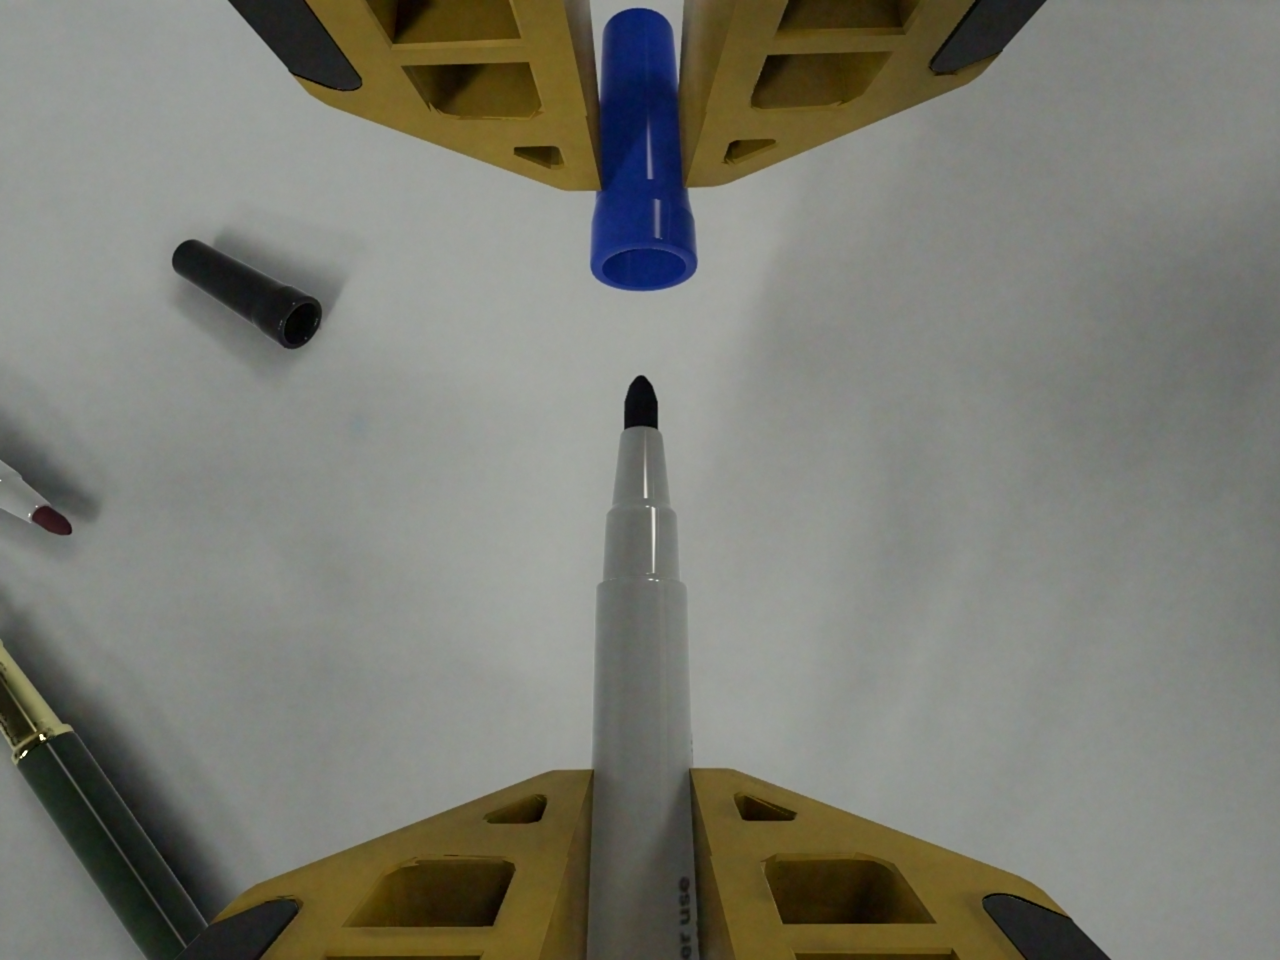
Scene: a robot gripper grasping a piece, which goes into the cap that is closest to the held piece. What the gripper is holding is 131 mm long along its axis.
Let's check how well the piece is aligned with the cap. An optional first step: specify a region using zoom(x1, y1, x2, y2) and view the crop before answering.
zoom(310, 170, 790, 650)
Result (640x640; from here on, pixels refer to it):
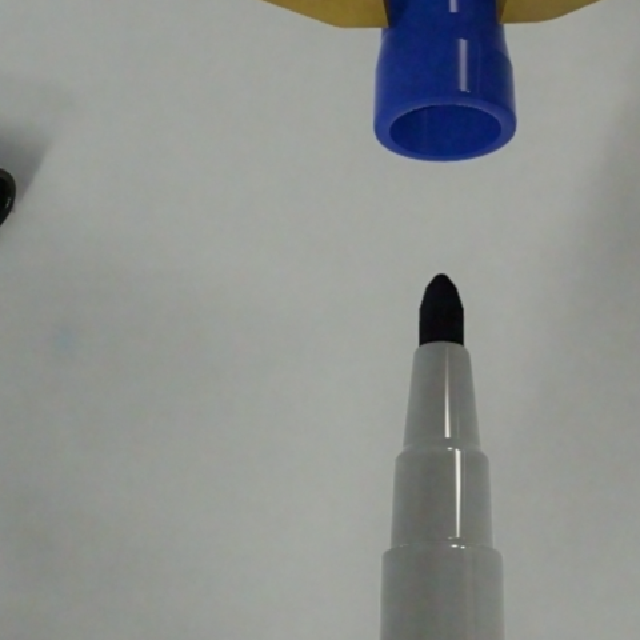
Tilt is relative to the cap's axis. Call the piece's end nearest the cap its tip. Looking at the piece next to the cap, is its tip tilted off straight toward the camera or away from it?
Its tip is tilted off away from the camera.
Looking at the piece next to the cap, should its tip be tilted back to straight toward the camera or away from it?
Its tip should be tilted back toward the camera.
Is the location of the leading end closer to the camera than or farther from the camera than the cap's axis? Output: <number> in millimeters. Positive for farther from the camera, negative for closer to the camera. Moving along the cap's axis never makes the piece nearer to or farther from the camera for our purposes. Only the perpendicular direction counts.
+8.2
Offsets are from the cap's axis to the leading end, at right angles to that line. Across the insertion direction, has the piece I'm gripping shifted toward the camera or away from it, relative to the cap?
It has shifted away from the camera.
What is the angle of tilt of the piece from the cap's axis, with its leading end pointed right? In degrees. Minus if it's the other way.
+1
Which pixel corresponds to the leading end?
[441, 275]
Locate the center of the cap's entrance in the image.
[445, 132]
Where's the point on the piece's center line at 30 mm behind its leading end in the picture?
[442, 565]
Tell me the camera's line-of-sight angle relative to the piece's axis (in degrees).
62°
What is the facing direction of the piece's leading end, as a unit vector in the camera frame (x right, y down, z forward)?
[0.00, -0.94, 0.35]
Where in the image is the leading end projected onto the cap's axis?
[448, 246]
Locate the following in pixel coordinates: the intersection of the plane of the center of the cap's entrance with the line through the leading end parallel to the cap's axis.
[438, 169]
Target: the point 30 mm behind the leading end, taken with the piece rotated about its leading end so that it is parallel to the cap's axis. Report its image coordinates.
[448, 572]
